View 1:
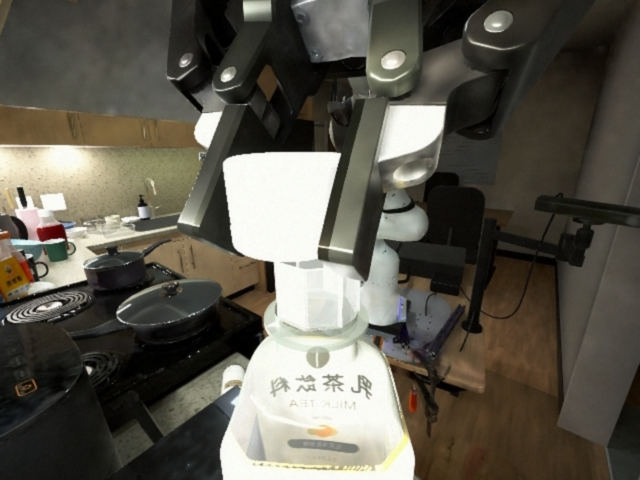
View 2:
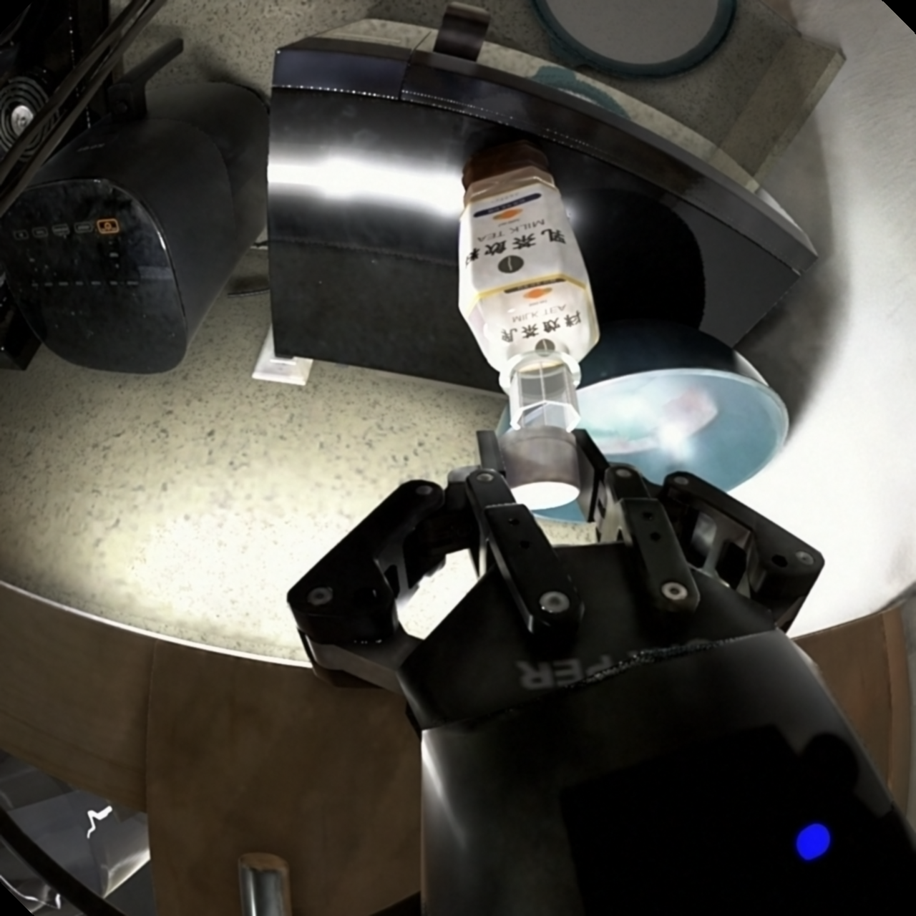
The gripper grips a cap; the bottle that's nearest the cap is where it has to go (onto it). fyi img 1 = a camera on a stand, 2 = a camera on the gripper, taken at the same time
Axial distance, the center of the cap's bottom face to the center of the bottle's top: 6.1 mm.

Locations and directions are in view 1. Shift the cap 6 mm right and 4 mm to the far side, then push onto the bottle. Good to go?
No. Swing the cap's tail end 6.8 degrees to the far side, pivoting on its leading end. Then make that move, and push it straight on.
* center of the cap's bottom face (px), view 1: (292, 238)
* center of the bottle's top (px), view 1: (315, 253)
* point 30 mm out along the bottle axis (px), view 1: (313, 146)
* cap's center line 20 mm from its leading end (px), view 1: (287, 163)
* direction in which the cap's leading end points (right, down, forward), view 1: [0.03, 0.91, 0.41]
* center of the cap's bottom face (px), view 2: (534, 443)
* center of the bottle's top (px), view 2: (545, 421)
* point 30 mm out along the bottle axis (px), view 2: (552, 493)
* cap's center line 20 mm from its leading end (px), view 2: (539, 492)
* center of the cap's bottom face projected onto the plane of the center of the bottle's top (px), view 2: (533, 429)
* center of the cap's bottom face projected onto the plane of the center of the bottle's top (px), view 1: (293, 258)
